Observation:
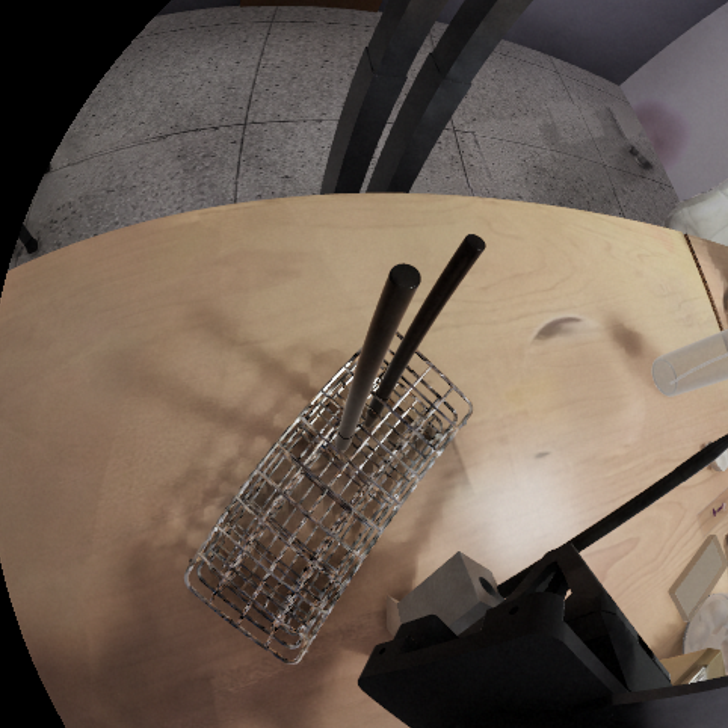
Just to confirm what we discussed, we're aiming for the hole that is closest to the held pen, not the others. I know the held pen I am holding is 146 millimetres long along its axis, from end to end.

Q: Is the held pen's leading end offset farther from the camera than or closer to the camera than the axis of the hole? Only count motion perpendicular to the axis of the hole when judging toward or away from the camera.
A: farther
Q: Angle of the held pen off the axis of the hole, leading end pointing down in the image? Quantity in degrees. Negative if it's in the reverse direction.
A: -8
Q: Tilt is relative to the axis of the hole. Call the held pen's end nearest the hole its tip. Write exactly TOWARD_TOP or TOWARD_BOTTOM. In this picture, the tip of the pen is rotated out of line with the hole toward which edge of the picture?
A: TOWARD_TOP
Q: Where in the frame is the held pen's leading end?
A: (500, 592)
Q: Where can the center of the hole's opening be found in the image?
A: (487, 586)
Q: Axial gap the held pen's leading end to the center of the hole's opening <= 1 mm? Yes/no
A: yes
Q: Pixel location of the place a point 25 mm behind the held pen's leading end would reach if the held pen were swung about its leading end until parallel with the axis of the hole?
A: (538, 561)
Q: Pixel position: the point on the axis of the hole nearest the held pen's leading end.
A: (489, 585)
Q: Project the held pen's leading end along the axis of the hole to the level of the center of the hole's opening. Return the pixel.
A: (499, 593)
